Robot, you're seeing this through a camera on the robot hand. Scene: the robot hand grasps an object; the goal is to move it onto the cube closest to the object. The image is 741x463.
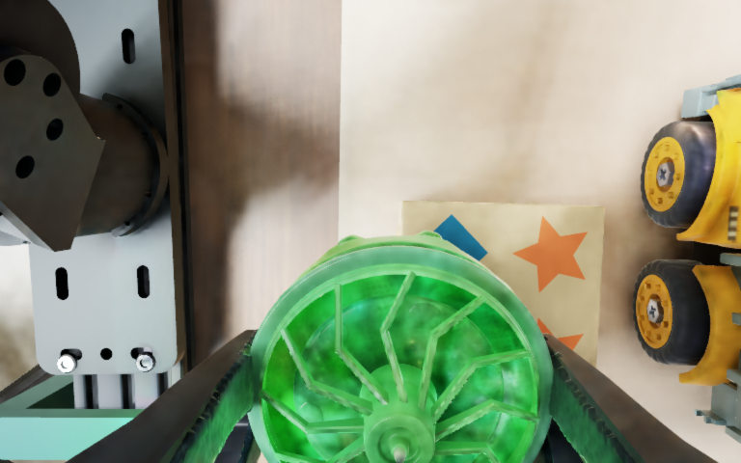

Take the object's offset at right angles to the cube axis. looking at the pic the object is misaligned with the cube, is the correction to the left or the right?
to the right
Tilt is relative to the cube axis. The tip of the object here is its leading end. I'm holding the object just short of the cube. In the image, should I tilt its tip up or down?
Down
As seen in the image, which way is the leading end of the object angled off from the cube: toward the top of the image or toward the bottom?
top
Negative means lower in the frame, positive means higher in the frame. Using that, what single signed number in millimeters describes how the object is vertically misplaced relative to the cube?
-4.1 mm
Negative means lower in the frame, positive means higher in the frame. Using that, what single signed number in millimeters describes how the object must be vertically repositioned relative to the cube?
+4.1 mm
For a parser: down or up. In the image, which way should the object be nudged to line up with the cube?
up
